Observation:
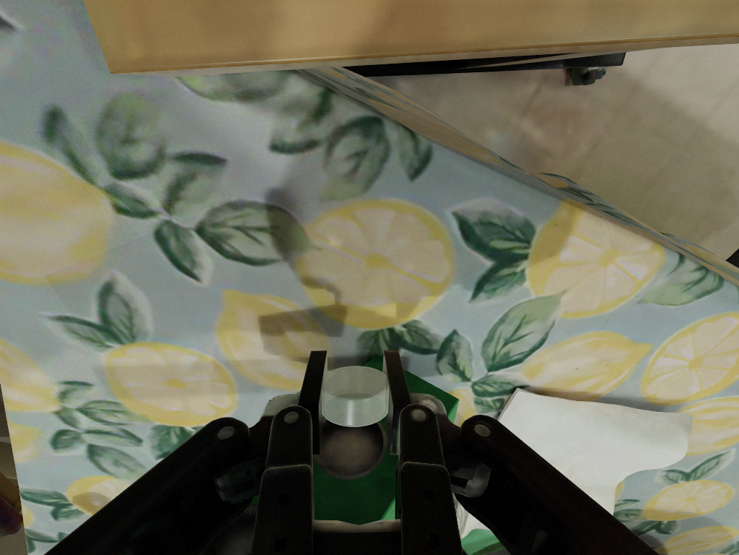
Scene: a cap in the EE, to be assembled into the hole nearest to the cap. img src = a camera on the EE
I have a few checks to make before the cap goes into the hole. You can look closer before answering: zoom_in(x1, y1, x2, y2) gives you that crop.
zoom_in(280, 365, 470, 555)
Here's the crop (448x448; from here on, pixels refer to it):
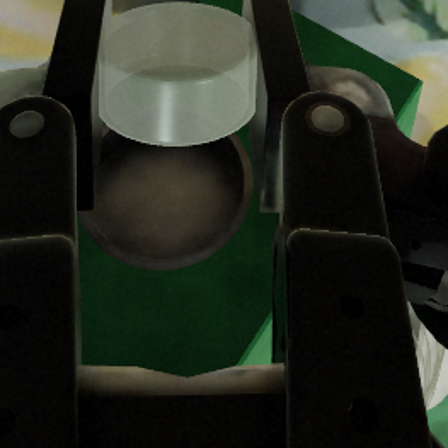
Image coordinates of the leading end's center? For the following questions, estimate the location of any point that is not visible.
[177, 100]
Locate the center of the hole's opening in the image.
[164, 177]
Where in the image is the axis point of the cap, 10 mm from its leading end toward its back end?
[177, 45]
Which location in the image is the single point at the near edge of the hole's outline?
[164, 260]
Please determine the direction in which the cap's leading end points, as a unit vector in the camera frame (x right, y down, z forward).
[-0.01, 0.99, 0.14]
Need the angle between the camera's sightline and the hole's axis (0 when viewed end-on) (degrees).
33
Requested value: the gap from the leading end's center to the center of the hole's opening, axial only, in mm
28
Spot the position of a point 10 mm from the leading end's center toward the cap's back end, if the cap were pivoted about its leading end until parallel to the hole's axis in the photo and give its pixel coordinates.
[176, 60]
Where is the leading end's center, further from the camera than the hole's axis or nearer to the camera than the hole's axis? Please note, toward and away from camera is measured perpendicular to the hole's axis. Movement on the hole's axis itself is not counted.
Nearer
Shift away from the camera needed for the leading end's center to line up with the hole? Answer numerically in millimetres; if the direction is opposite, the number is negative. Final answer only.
4
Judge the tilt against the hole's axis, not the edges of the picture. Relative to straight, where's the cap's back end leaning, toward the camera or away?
It's leaning away from the camera.
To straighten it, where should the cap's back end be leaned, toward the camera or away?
It should be leaned toward the camera.
